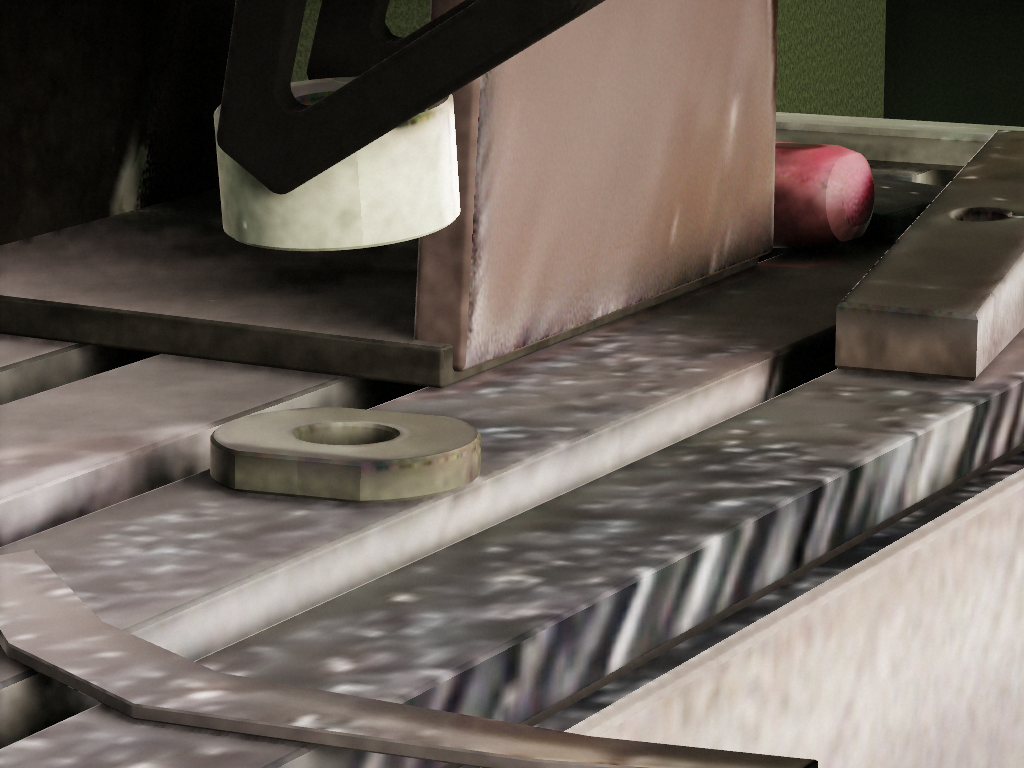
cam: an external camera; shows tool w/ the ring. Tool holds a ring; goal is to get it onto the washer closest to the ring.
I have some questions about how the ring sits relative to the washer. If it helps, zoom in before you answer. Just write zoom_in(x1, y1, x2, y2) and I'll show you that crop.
zoom_in(110, 80, 610, 580)
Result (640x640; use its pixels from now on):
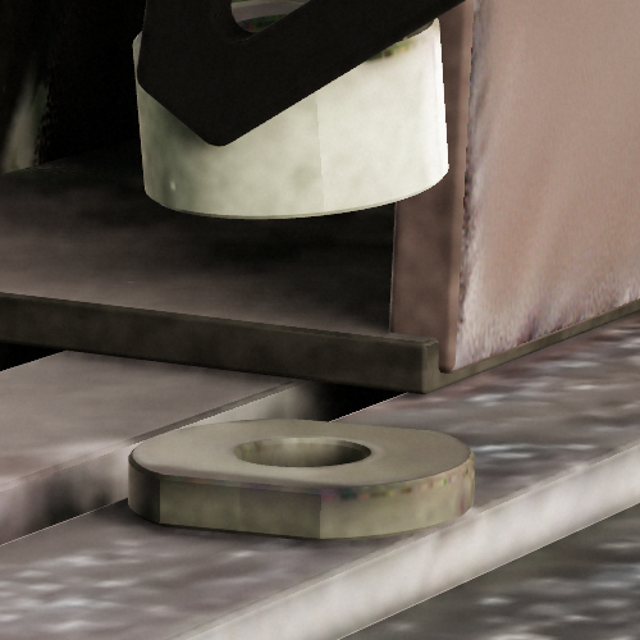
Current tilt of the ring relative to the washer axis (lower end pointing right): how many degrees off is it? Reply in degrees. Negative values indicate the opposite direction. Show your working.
Lower end at [297, 180]
10 mm back along its center line: [291, 107]
If it were straight, that would be at [296, 105]
The difference has a component of 5.3 px left
At about 7.62 px/mm, that's 5.3 / 7.62 = 0.7 mm
Its top leans asin(0.7 / 10) = 4° that way, so its lower end points right
Final answer: 4
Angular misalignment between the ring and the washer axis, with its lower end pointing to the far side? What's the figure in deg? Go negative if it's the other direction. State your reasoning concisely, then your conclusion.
Lower end at [297, 180]
10 mm back along its center line: [291, 107]
If it were straight, that would be at [296, 105]
The difference has a component of 0.9 px to the near side
At about 1.11 px/mm, that's 0.9 / 1.11 = 0.8 mm
Its top leans asin(0.8 / 10) = 5° that way, so its lower end points to the far side
Final answer: 5
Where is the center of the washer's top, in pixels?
[301, 452]
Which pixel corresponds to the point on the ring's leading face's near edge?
[298, 218]
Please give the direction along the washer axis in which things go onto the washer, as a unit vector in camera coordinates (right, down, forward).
[0.00, 0.98, 0.20]
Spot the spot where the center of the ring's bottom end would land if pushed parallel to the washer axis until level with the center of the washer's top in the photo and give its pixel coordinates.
[298, 452]
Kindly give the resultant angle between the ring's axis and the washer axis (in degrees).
6
